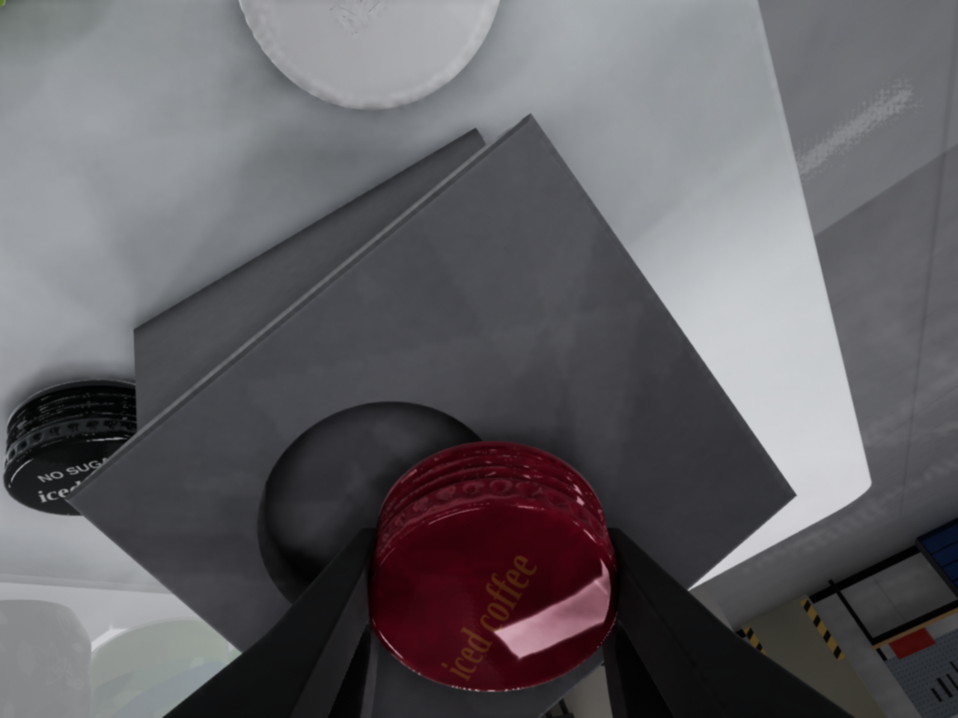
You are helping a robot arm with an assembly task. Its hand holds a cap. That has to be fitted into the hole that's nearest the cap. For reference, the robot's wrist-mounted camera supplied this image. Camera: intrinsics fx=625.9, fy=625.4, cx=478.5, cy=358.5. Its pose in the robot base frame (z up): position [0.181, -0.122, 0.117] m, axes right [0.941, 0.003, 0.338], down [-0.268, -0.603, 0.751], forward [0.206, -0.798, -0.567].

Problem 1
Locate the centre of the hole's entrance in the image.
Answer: (387, 522)
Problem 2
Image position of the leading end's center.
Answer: (490, 531)
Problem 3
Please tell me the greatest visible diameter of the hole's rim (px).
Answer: 254 px
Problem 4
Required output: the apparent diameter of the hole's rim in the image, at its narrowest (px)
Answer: 229 px
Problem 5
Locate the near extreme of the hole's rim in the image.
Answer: (351, 407)
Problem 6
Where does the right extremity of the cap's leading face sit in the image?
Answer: (601, 512)
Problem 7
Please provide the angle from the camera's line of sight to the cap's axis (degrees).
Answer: 40°
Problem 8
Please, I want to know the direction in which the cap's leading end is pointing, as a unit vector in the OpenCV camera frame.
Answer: [-0.01, -0.42, 0.91]
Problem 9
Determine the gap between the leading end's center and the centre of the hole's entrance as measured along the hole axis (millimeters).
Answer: 5.2 mm
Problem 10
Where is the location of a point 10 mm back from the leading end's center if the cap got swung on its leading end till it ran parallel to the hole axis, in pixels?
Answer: (504, 560)
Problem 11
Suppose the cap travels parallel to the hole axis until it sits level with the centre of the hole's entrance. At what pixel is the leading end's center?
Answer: (484, 518)
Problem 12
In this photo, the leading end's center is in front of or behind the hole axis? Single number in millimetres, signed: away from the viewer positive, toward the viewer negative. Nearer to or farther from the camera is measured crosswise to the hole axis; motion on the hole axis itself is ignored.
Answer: +5.1
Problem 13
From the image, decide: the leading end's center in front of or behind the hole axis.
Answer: behind
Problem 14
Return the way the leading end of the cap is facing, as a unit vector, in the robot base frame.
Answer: [0.29, -0.47, -0.83]
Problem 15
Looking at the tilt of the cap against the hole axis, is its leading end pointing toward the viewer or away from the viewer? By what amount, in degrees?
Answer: toward, 11°
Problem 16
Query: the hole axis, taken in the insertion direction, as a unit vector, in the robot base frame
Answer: [0.07, -0.66, -0.75]
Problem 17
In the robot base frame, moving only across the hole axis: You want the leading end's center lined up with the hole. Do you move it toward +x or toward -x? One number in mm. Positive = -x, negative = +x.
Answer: +16.5
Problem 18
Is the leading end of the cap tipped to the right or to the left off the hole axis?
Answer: right
